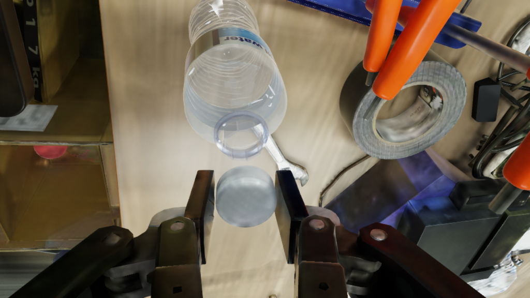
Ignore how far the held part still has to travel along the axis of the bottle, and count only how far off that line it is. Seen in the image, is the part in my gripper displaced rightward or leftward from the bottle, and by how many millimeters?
Leftward, 1 mm

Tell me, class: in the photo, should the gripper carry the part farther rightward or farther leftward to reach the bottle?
It should carry it farther rightward.

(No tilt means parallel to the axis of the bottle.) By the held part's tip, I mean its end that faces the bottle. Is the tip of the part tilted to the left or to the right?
The tip is tilted to the right.

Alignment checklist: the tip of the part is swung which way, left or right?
right

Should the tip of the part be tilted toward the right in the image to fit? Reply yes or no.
no

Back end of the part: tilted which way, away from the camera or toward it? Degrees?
Toward the camera, 9°

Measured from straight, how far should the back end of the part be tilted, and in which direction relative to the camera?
9°, away from the camera

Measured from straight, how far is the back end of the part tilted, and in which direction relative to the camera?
9°, toward the camera

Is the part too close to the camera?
No.
